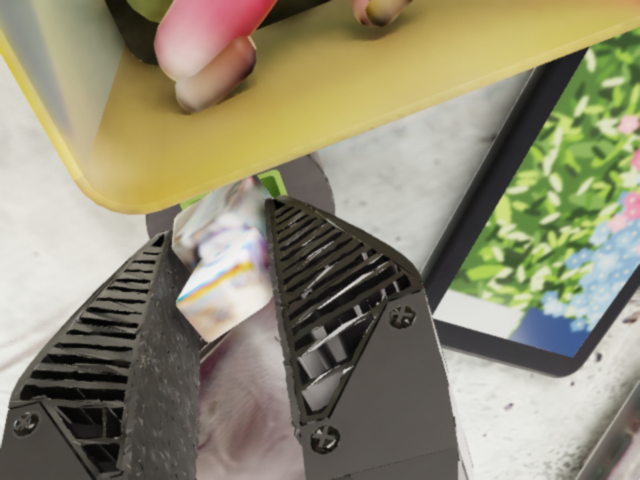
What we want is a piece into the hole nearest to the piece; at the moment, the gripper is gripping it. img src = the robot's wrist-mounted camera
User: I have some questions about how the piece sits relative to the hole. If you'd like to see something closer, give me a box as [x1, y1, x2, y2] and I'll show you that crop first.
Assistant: [60, 50, 410, 400]
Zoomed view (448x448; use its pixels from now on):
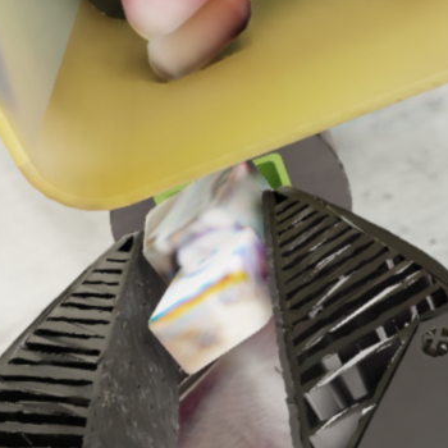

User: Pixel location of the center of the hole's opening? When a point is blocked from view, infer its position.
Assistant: (233, 217)

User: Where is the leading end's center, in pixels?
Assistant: (221, 216)

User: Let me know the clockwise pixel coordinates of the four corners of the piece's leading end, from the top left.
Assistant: (145, 211), (243, 147), (295, 220), (200, 281)

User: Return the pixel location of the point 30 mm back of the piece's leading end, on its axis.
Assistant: (231, 282)

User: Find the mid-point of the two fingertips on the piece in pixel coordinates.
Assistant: (216, 221)

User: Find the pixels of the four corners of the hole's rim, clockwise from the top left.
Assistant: (161, 196), (273, 159), (301, 236), (195, 272)

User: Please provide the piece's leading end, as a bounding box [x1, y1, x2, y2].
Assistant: [145, 147, 295, 281]

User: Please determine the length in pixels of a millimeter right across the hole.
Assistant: 4.6

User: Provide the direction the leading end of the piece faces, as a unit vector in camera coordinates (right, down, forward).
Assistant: [-0.16, -0.38, 0.91]

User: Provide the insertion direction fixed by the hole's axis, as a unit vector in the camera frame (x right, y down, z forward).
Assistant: [-0.14, -0.50, 0.86]

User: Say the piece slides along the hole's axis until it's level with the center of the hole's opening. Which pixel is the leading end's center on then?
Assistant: (217, 167)

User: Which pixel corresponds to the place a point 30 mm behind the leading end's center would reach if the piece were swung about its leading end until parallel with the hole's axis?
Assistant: (228, 303)

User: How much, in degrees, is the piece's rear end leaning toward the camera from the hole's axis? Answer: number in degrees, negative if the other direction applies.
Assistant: +7.2

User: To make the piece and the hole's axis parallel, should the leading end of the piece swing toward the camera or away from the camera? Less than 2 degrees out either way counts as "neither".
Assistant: Toward

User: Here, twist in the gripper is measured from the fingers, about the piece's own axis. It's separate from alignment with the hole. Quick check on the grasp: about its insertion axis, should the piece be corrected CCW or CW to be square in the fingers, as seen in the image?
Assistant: CW

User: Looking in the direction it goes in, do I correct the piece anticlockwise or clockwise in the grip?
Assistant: clockwise

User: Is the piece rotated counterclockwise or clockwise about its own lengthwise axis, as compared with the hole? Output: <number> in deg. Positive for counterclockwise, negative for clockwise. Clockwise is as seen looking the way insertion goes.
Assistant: +13.8

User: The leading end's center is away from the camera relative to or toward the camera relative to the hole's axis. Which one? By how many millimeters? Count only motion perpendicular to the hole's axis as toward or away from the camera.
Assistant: Toward, 12.3 mm

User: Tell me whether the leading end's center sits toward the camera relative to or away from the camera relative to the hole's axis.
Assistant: Toward
